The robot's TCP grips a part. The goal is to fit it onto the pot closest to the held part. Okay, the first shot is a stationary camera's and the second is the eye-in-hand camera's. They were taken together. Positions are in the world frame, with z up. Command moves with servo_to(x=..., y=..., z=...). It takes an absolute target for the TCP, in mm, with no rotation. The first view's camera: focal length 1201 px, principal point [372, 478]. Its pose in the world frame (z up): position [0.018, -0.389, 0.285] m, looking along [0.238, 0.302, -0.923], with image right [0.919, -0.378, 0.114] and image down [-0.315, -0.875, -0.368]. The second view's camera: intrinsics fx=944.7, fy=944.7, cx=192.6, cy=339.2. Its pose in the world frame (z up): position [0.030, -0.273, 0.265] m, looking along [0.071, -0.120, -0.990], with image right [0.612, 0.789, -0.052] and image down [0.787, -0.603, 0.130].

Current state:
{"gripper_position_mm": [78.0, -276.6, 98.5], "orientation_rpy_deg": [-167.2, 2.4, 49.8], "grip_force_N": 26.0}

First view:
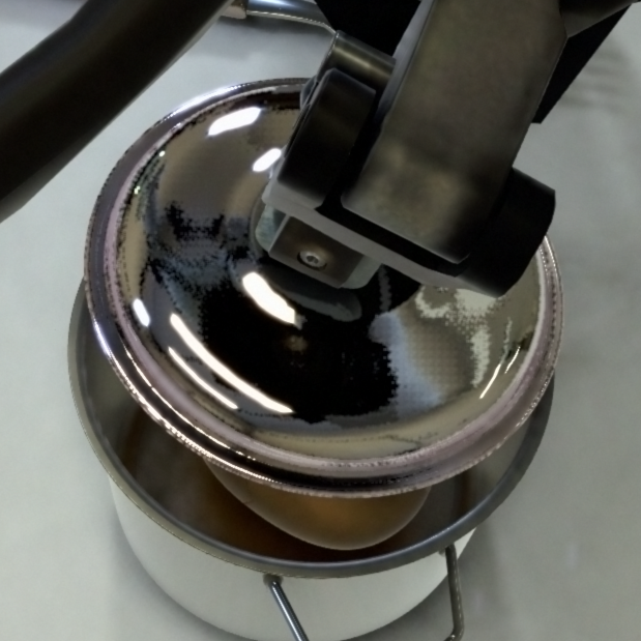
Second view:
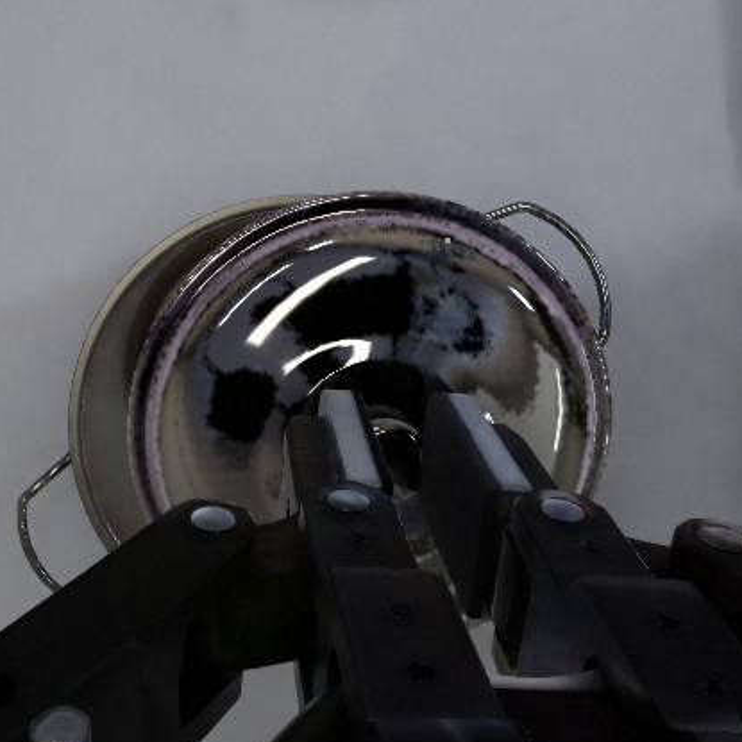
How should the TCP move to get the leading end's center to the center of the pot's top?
servo_to(x=70.8, y=-287.5, z=92.5)
